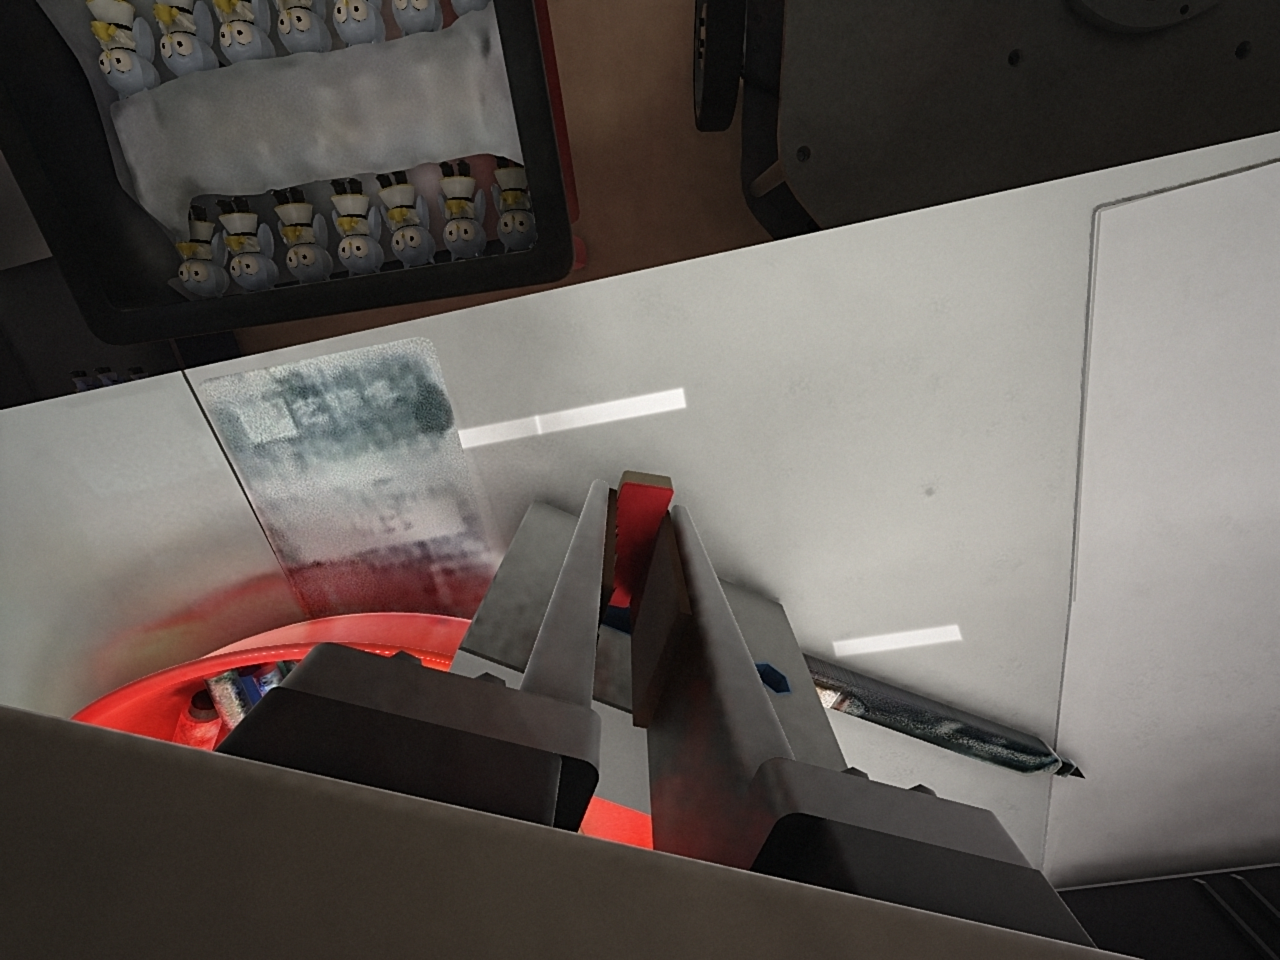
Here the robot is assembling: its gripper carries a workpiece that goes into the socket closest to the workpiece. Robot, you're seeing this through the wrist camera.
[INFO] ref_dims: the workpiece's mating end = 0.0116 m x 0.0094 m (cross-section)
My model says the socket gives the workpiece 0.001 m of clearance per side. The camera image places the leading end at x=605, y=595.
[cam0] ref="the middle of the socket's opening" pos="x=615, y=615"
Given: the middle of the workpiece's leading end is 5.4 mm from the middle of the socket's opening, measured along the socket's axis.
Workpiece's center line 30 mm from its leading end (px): x=642, y=491
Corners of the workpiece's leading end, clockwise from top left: x=586, y=580, x=626, y=591, x=626, y=611, x=583, y=600
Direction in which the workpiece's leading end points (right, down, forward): [-0.31, 0.89, 0.32]
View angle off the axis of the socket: 56.9 deg
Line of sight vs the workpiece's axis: 58.4 deg
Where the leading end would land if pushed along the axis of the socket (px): x=597, y=611

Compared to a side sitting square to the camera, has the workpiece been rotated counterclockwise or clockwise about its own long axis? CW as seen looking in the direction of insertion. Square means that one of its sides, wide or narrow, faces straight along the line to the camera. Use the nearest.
Counterclockwise

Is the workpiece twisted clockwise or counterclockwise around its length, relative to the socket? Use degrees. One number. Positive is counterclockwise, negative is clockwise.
1.5

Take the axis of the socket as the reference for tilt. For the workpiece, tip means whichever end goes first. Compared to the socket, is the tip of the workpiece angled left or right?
Right.

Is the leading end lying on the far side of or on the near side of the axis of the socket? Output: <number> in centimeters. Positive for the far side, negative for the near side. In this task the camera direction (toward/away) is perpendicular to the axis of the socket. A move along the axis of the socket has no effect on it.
-0.3

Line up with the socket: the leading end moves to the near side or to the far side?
Far side

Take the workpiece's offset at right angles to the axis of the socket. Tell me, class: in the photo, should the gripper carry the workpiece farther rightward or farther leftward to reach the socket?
It should carry it farther rightward.

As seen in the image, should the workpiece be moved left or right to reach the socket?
Right

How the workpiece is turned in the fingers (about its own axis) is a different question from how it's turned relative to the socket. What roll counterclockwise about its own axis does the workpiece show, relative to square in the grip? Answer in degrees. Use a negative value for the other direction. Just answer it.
0.2
